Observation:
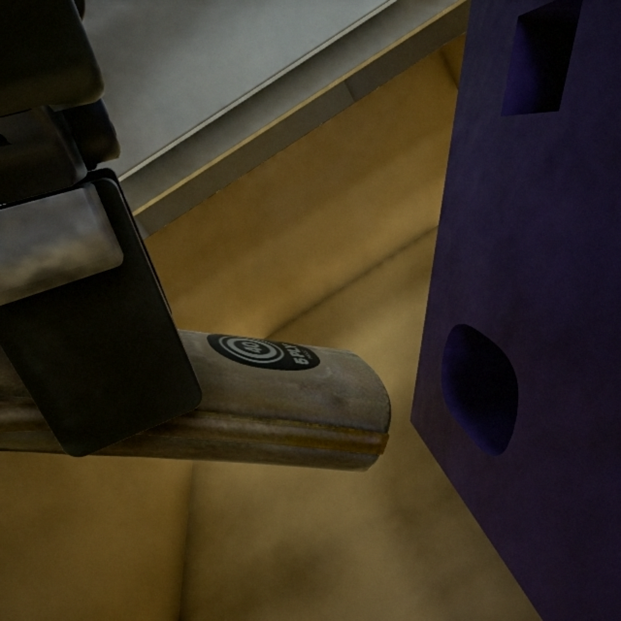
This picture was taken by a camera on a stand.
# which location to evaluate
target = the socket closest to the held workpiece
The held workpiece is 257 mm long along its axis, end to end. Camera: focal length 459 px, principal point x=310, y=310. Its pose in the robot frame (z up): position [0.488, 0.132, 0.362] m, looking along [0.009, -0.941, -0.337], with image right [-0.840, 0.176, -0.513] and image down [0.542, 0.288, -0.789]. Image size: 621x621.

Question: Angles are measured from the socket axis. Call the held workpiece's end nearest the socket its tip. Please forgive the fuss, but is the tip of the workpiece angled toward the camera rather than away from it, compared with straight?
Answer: No

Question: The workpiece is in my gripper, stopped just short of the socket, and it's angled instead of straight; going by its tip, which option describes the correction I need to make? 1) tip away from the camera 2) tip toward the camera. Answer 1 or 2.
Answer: 2

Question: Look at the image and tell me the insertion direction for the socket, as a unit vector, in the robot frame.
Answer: [-0.83, 0.00, -0.56]

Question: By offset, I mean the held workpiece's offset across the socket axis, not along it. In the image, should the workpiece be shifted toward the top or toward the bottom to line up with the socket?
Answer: Toward the top

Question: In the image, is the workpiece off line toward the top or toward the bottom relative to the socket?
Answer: Toward the bottom

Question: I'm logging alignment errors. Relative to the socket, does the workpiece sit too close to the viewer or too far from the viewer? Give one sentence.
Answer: It sits too far from the viewer.

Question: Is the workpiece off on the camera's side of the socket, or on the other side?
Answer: the other side

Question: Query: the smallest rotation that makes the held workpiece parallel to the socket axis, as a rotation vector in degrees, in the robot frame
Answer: [6, 15, -8]

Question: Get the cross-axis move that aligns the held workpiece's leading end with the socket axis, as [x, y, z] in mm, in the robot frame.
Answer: [-2.7, 0.0, 4.0]

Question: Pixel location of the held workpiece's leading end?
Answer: x=355, y=407

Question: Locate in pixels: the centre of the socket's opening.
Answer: x=474, y=385

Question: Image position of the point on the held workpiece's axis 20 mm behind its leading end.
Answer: x=284, y=399

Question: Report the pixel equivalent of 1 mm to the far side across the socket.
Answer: 2.0

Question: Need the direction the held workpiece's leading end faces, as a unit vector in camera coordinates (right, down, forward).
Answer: [0.90, 0.18, 0.41]

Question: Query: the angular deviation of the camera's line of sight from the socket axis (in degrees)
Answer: 60

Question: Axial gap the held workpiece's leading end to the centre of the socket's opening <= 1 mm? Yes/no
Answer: No

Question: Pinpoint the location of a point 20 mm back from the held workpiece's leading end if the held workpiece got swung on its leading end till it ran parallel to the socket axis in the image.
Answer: x=278, y=411

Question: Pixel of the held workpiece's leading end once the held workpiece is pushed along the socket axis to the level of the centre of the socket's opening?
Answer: x=471, y=401
